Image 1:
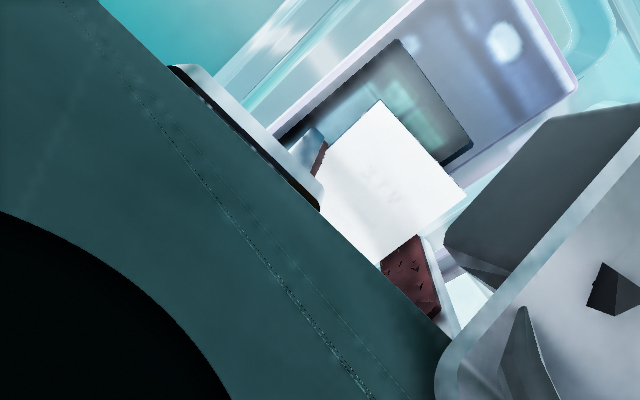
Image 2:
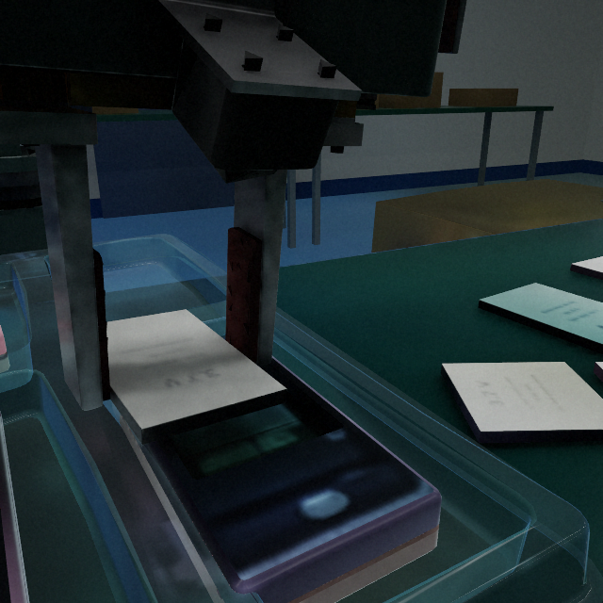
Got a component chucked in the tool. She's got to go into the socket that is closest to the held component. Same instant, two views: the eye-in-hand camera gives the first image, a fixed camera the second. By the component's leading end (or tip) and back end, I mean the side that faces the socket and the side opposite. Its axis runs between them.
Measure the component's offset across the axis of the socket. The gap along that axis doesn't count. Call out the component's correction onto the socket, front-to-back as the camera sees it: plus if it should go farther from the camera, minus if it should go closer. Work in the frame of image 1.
-17 mm
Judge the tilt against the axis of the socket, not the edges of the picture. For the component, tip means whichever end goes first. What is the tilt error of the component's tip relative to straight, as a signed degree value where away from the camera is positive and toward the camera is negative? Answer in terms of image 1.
+4.2°
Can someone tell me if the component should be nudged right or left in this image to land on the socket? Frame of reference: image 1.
It should be nudged right.
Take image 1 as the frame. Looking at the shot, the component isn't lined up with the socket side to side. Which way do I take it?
Right
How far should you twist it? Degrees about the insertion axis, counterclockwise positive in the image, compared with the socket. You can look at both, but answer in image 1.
-4.4
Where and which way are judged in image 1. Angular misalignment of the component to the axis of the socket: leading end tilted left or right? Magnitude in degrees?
right, 1.5°
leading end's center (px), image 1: [346, 210]
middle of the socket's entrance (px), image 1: [352, 159]
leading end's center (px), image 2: [169, 369]
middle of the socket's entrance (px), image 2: [221, 393]
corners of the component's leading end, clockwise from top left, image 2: [68, 340], [186, 320], [286, 402], [142, 445]
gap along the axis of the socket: 6 mm
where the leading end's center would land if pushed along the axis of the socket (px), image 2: [170, 386]
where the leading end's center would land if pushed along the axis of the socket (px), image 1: [347, 202]
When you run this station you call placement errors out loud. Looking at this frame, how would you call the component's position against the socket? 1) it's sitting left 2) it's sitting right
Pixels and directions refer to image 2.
1
